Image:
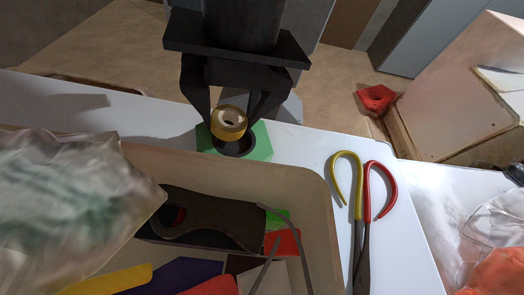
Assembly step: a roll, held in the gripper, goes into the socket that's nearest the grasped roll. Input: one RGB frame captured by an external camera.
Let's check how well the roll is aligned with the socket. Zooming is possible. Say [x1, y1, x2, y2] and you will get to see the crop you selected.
[170, 70, 270, 170]
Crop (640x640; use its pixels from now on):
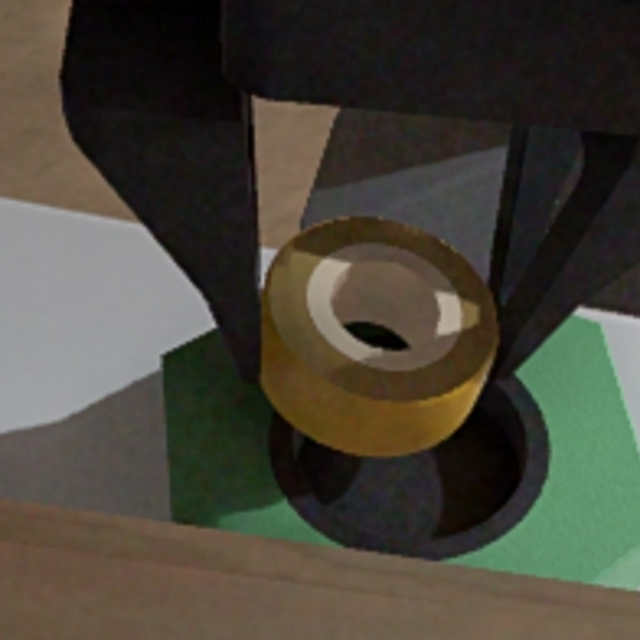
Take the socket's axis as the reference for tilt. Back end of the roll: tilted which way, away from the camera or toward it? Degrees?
Toward the camera, 3.3°
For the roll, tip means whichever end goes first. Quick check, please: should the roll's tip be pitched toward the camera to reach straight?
Yes
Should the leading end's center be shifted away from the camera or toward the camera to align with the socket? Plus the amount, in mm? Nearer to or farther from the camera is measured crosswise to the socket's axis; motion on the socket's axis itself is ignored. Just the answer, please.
Toward, 13.4 mm
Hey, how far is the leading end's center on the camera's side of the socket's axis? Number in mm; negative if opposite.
-13.4
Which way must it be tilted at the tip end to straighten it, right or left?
right
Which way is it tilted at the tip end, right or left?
left
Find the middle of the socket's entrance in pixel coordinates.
x=412, y=440
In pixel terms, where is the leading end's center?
x=367, y=363
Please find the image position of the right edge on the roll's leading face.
x=475, y=381
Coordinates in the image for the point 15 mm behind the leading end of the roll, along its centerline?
x=382, y=317
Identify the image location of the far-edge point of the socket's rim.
x=415, y=349
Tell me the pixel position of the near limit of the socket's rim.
x=409, y=541
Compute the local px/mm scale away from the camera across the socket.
4.3
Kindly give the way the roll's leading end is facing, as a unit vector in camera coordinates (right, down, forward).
[-0.33, 0.47, 0.82]
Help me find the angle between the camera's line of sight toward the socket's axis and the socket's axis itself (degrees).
35.4 deg
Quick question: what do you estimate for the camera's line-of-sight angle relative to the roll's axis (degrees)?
36.4 deg
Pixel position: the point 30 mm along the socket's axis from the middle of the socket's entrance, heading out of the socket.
x=420, y=338
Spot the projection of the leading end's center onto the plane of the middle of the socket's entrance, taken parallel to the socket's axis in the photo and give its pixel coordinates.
x=367, y=382
